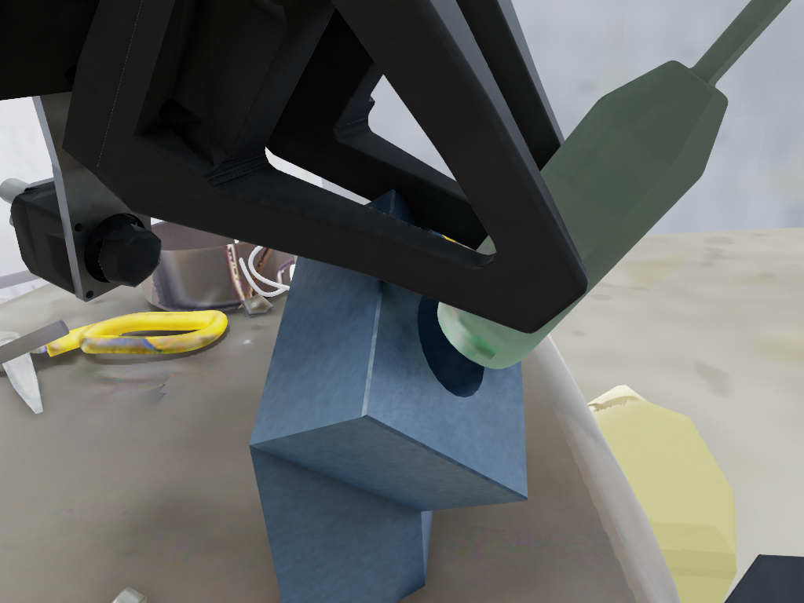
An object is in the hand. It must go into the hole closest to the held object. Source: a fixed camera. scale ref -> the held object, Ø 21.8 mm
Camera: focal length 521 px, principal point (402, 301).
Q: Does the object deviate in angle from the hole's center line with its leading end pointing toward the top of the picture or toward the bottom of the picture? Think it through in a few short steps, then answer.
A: Leading end at (476, 331)
50 mm back along its center line: (652, 133)
If it were straight, that would be at (741, 246)
The difference has a component of 131.3 px toward the top of the picture
At about 6.28 px/mm, that's 131.3 / 6.28 = 20.9 mm
Its rear end leans asin(20.9 / 50) = 25° that way, so its leading end points toward the bottom of the picture
Final answer: down

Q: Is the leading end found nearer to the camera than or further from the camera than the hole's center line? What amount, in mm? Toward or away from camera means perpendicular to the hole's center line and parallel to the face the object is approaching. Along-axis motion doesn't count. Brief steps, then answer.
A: Leading end at (476, 331), hole at (453, 340)
Gap along the axis ≈ 6.1 mm
Pushed straight in, it lands at (453, 339)
Its miss has a component of 0.5 px further from the camera
Scale that way ≈ 2.31 px/mm
Offset = 0.5 / 2.31 = 0.2 mm
Final answer: further, 0.2 mm

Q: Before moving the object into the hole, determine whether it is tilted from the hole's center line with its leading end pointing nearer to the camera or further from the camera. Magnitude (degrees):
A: further, 10°
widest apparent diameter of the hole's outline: 116 px
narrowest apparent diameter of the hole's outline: 59 px
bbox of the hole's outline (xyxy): [417, 285, 484, 397]
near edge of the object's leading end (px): (448, 344)
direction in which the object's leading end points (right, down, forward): [-0.46, 0.65, 0.60]
